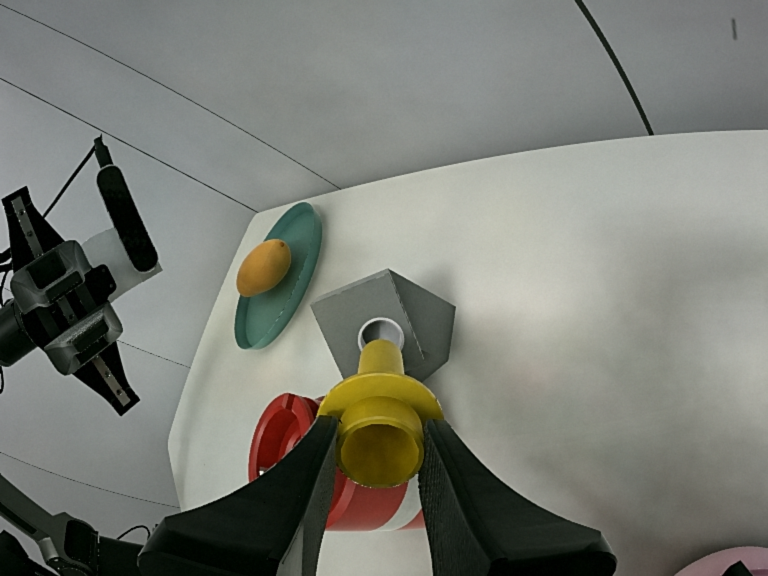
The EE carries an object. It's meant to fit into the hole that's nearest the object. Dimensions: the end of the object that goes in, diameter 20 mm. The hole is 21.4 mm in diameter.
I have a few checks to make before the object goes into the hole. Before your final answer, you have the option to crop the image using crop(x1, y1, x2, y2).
crop(280, 300, 440, 460)
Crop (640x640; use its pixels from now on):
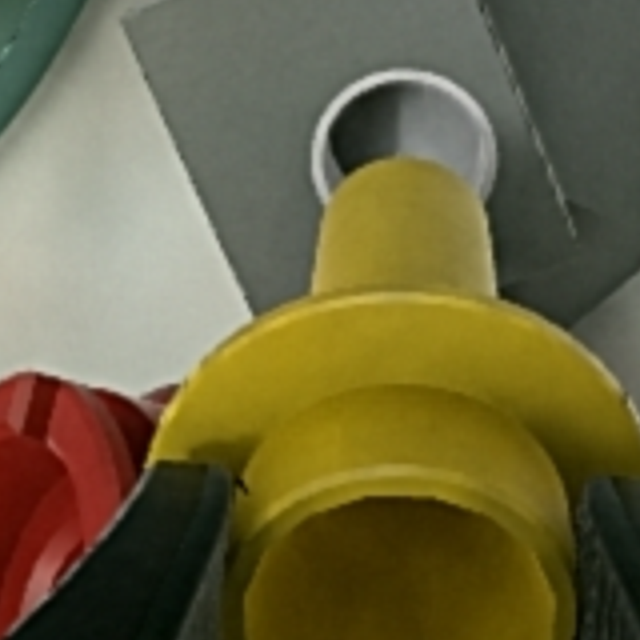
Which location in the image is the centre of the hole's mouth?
[404, 160]
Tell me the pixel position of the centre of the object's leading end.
[404, 233]
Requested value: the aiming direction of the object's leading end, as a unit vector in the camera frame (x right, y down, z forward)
[0.00, -0.19, 0.98]
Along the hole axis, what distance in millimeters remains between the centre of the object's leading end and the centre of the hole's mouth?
17.0 mm
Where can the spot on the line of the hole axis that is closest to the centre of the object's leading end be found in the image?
[403, 198]
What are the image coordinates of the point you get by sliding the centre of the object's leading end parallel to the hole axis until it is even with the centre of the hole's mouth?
[405, 192]
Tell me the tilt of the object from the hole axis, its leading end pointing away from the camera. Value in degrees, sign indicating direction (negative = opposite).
-4
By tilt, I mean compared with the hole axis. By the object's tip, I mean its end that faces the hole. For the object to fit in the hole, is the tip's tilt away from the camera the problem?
No
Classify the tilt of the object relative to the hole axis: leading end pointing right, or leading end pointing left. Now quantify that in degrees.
0°
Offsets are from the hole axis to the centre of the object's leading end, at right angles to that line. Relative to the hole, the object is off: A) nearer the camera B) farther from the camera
B
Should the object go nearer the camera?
Yes
